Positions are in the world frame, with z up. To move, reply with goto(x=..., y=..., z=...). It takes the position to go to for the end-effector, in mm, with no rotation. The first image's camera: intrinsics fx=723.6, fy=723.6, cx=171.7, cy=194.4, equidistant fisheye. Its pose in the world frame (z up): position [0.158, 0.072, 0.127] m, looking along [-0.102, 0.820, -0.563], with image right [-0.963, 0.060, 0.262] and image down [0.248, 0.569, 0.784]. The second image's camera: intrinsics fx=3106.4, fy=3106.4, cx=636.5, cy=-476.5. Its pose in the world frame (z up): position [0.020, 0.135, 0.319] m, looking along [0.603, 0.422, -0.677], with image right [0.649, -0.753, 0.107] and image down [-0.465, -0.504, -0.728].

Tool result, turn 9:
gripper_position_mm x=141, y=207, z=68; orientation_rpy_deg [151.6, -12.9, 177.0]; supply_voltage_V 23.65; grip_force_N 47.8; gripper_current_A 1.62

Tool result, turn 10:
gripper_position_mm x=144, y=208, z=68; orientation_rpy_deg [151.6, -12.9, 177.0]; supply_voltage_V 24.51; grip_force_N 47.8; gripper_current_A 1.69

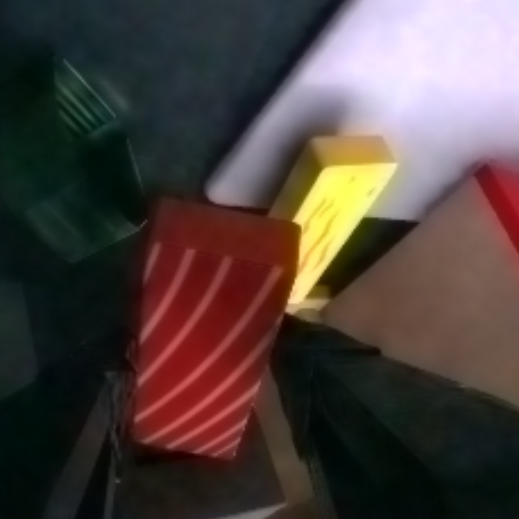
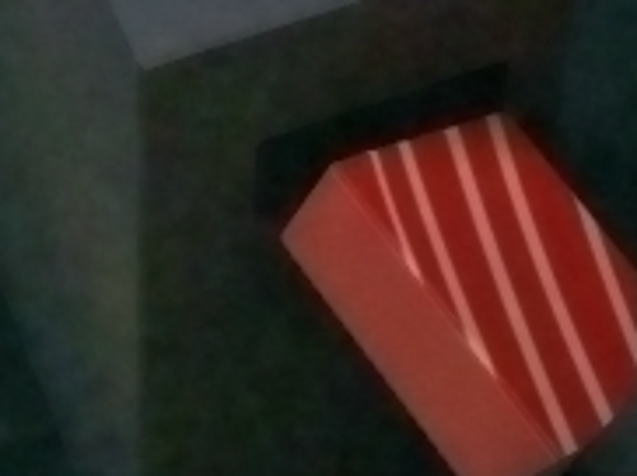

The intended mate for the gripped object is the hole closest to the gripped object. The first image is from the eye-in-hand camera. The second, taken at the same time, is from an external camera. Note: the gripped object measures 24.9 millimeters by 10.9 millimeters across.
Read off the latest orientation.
[151.6, -12.9, 177.0]
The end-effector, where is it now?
x=144, y=208, z=68
